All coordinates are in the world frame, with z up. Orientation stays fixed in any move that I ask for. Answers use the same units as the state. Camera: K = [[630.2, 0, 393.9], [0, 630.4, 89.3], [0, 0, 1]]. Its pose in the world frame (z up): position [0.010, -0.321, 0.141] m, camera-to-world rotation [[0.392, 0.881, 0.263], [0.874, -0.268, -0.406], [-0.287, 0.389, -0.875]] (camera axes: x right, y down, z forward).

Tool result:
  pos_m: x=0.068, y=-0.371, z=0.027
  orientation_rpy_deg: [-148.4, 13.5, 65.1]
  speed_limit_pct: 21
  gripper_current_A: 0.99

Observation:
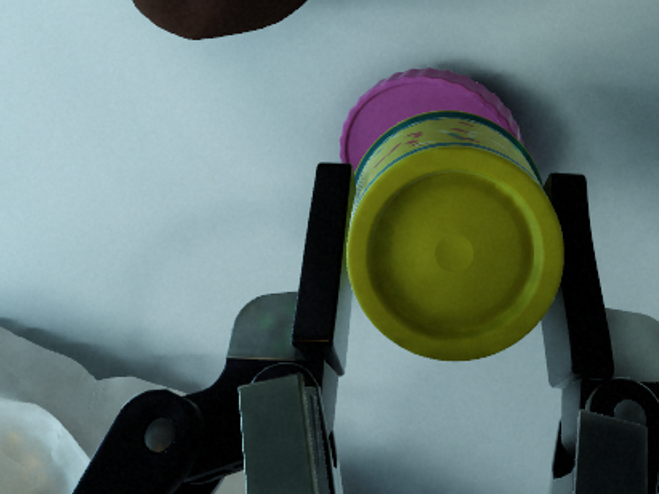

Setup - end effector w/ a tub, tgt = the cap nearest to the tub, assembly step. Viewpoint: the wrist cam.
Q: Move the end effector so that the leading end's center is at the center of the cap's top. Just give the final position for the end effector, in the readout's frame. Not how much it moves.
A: x=0.066, y=-0.381, z=0.005
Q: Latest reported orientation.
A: [-148.4, 13.5, 65.1]
